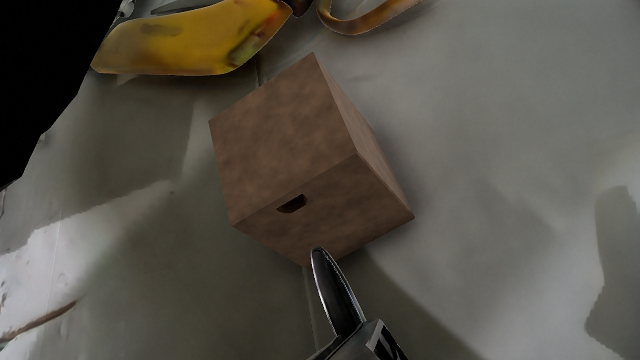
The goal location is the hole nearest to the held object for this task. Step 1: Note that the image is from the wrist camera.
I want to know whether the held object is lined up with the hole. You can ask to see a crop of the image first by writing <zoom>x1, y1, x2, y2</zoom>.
<zoom>170, 80, 450, 360</zoom>
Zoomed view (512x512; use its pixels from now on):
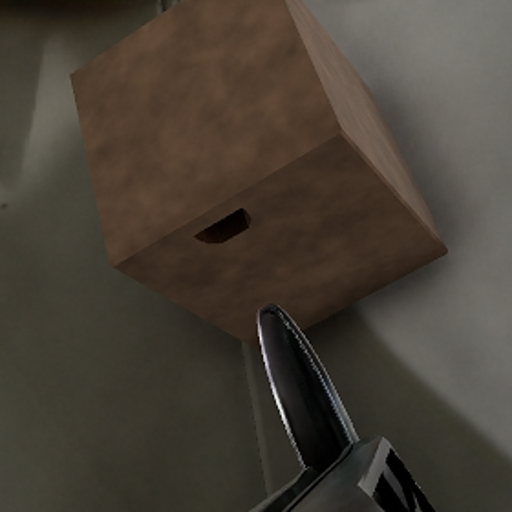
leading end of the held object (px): (270, 306)
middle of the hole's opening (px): (226, 228)
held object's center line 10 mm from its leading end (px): (302, 380)
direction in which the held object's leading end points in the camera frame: [-0.39, -0.85, 0.34]
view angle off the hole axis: 56.2°
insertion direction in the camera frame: [-0.28, -0.76, 0.58]
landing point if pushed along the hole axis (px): (232, 189)

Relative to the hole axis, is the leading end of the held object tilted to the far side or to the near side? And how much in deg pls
15.4° to the near side

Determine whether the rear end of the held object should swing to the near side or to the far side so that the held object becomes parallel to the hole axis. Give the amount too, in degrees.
15.4° to the near side

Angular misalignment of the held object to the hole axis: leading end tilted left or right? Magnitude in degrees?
5.5° left

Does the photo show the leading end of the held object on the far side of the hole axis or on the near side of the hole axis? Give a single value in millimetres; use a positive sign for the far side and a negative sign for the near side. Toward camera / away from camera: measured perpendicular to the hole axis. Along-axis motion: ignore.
-8.8

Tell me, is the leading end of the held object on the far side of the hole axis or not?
no
